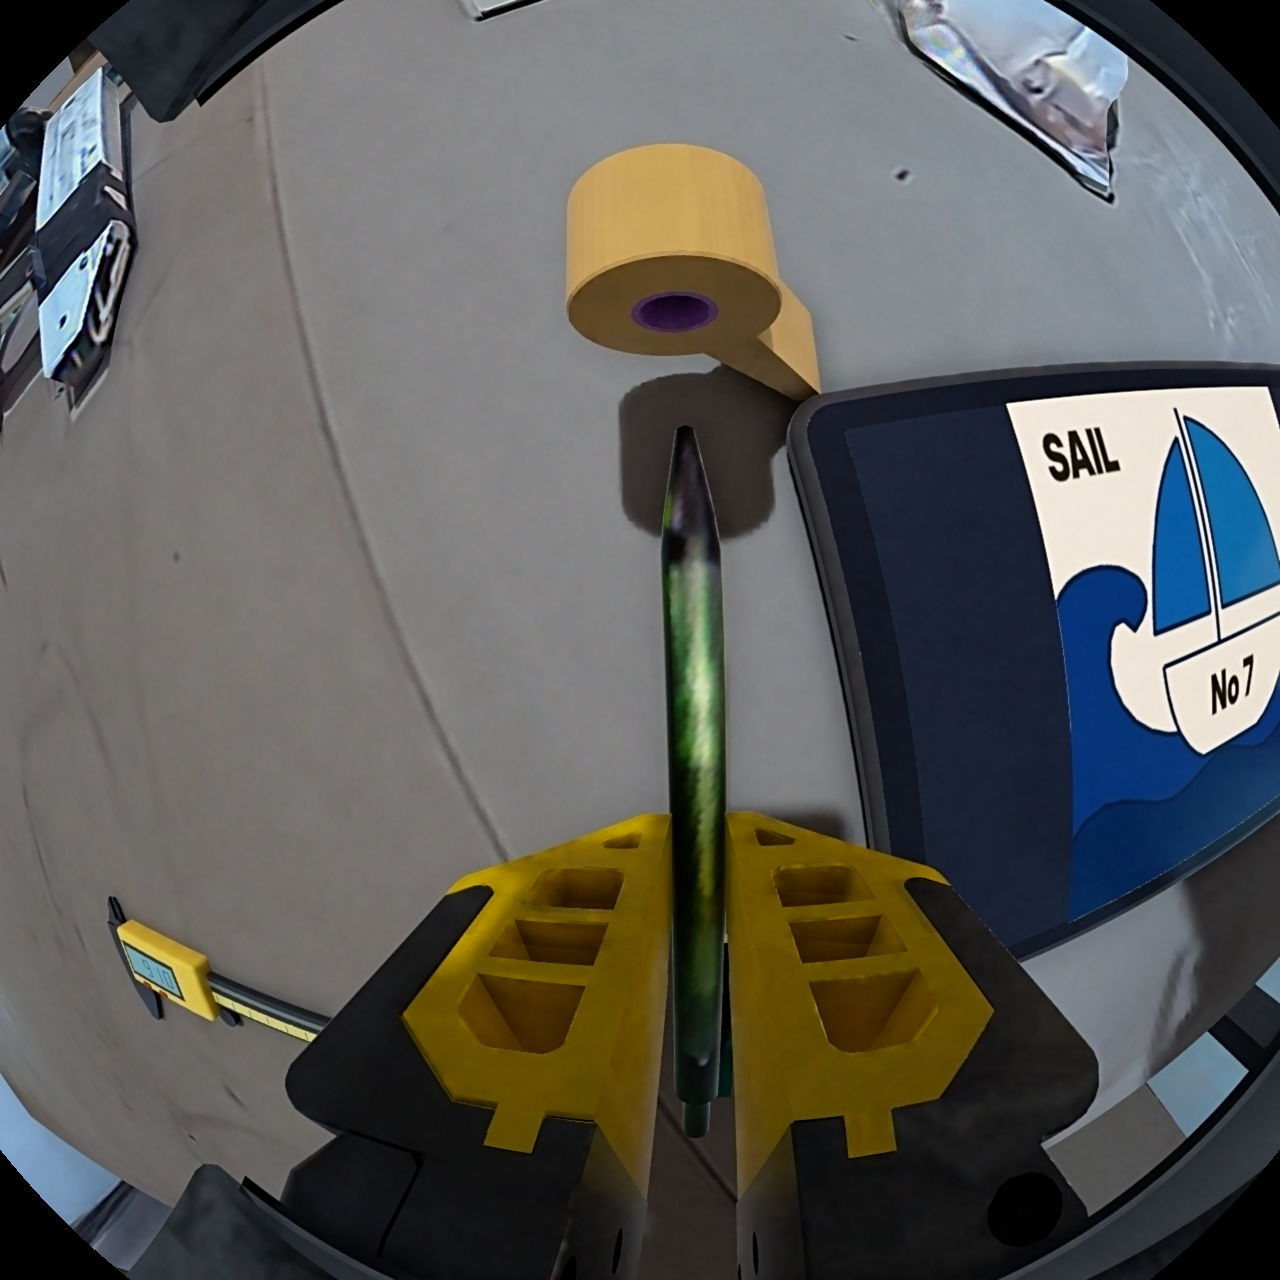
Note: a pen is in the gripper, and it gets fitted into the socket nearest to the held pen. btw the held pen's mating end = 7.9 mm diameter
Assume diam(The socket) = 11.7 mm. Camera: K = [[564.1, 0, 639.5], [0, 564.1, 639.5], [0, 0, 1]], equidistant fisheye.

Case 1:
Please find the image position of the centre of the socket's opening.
[674, 313]
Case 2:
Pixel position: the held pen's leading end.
[684, 423]
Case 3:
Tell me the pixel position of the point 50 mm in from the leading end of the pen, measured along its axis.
[697, 735]
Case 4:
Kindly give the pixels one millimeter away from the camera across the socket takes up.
2.8
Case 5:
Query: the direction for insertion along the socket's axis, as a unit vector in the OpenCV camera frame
[-0.04, -1.00, -0.06]
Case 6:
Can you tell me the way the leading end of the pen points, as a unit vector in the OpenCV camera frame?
[-0.04, -1.00, -0.06]
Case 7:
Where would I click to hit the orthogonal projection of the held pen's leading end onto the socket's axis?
[681, 417]
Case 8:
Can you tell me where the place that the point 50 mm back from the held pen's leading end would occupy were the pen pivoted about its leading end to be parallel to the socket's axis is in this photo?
[696, 735]
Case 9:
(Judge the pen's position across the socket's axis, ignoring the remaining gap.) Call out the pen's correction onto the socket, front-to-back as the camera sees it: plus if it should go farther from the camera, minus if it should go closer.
-3.1 mm
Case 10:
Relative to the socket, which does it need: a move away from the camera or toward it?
toward
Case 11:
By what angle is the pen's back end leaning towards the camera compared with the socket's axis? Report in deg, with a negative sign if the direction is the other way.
0
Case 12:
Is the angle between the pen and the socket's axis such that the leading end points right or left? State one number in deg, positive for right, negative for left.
0
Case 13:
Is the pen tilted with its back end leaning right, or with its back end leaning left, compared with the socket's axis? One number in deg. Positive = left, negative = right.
0
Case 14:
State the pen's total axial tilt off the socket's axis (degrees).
0°
